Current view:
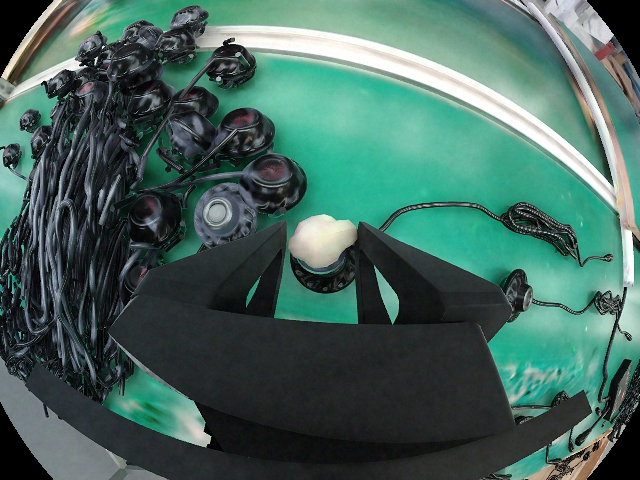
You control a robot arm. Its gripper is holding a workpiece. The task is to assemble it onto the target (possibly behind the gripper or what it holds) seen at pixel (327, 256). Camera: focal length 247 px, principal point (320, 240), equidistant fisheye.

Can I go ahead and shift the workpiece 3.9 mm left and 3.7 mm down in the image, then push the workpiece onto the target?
No. That move goes the wrong way. Tilt the workpiece's back end 11° down in the image, pivoting on its leading end. Shift the workpiece 3.9 mm right and 3.7 mm down in the image. Then guide it straight on.
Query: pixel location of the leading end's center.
(320, 248)
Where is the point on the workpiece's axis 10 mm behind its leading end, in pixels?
(321, 243)
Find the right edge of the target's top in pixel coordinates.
(345, 256)
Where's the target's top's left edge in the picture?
(309, 256)
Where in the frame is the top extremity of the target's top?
(327, 239)
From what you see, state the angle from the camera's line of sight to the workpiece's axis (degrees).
15
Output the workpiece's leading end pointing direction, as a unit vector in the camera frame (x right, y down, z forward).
[-0.03, 0.29, 0.96]
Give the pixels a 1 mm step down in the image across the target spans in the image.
1.9
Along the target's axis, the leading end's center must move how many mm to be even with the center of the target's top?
Can't tell exactly when looking along the axis: roughly 5 to 18 mm. A look from the side would settle it.
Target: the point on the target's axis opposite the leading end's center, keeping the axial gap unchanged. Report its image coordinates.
(328, 256)
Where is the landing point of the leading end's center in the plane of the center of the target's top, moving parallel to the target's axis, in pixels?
(319, 249)
